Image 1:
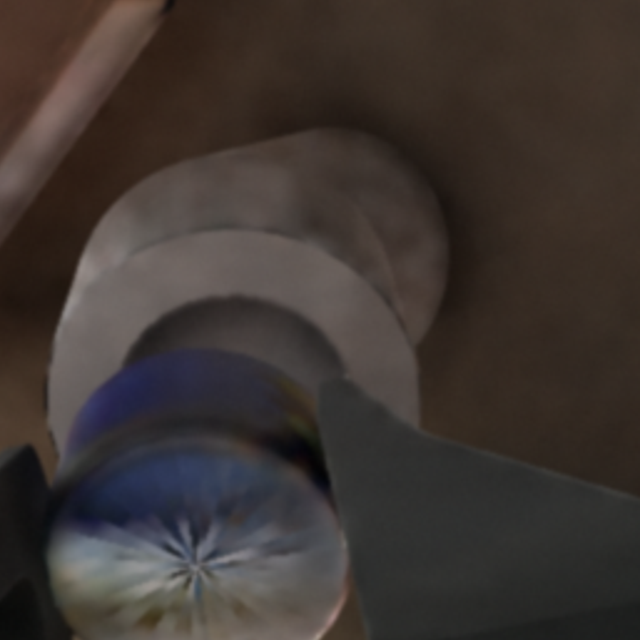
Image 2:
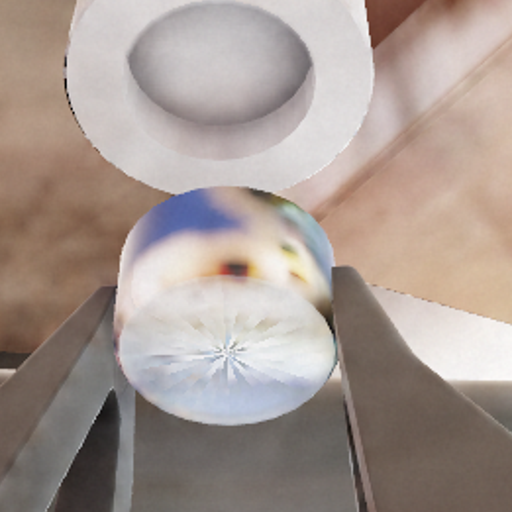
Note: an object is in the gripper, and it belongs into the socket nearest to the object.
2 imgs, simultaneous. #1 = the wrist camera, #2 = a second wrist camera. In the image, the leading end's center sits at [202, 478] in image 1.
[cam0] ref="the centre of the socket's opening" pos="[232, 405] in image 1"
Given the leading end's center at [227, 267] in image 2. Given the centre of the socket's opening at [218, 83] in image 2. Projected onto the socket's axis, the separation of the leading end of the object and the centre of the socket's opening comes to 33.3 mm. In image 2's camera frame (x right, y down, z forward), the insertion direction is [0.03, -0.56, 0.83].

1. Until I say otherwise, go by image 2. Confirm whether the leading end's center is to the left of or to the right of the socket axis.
Right

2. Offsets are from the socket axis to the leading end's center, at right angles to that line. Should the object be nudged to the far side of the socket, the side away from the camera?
No

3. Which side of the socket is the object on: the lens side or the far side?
the far side
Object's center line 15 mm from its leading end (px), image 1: [197, 558]
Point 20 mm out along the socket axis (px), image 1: [231, 482]
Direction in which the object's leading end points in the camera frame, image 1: [0.02, -0.35, 0.94]
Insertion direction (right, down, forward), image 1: [0.02, -0.35, 0.94]
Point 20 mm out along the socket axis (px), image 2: [214, 162]
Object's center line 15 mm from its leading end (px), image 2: [226, 348]
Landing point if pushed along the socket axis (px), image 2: [230, 125]
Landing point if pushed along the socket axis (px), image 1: [209, 349]
